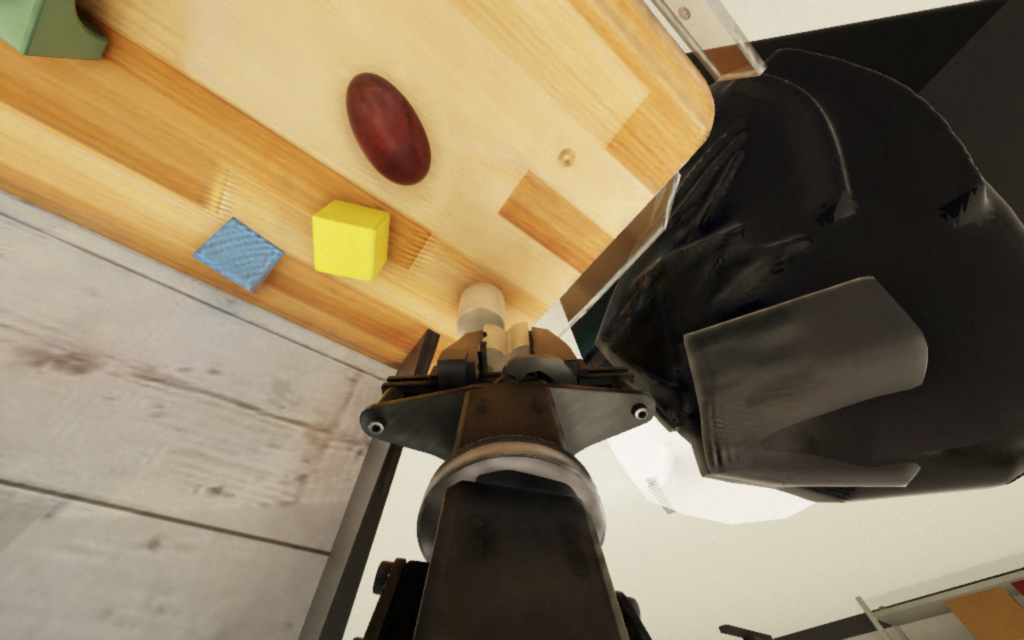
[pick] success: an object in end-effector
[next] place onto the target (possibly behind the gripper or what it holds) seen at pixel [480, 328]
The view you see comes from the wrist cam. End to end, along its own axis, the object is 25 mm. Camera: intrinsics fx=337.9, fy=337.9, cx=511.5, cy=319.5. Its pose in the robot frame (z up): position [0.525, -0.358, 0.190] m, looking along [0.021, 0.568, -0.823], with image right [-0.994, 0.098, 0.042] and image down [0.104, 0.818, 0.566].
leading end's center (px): (507, 342)
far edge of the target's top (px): (481, 347)
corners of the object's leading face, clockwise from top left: (483, 324), (527, 321), (529, 360), (487, 363)
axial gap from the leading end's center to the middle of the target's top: 13.7 mm
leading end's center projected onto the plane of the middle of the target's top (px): (506, 328)
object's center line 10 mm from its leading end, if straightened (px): (507, 354)
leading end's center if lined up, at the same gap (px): (480, 343)

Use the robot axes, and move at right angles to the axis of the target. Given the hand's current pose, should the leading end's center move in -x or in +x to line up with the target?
+x

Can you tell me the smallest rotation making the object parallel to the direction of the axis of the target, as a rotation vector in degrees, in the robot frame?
[-10, 0, 0]

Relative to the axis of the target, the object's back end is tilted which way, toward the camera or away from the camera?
toward

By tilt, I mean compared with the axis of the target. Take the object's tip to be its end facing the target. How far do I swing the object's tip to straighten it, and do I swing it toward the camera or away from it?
9°, toward the camera

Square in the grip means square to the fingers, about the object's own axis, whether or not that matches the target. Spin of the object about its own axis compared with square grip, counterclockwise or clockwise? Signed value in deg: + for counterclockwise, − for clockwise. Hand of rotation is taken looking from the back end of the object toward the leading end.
2

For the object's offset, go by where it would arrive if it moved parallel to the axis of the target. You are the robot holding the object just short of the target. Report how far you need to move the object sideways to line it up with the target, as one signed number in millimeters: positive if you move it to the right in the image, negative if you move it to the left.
-14.8 mm

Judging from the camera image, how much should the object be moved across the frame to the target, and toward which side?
14.8 mm toward the left

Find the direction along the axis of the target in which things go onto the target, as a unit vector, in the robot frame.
[0.00, 0.00, -1.00]
